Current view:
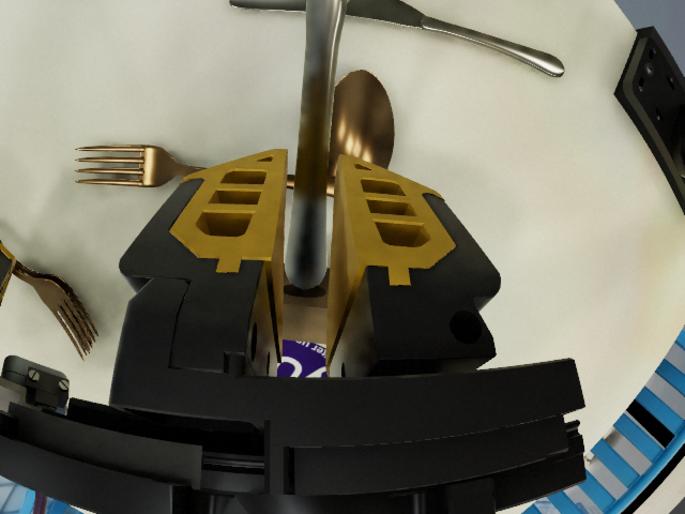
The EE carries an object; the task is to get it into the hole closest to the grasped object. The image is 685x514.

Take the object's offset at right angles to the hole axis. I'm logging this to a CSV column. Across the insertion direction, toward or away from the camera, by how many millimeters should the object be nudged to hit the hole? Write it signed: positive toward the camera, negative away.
-1.8
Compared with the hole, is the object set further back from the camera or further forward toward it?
Further forward
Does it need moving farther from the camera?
Yes.
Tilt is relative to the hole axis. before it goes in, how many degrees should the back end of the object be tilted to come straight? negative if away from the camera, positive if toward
-2.1°
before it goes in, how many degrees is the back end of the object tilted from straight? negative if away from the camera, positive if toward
+2.1°
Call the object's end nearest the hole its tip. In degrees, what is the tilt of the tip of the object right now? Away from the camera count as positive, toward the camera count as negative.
+2.1°
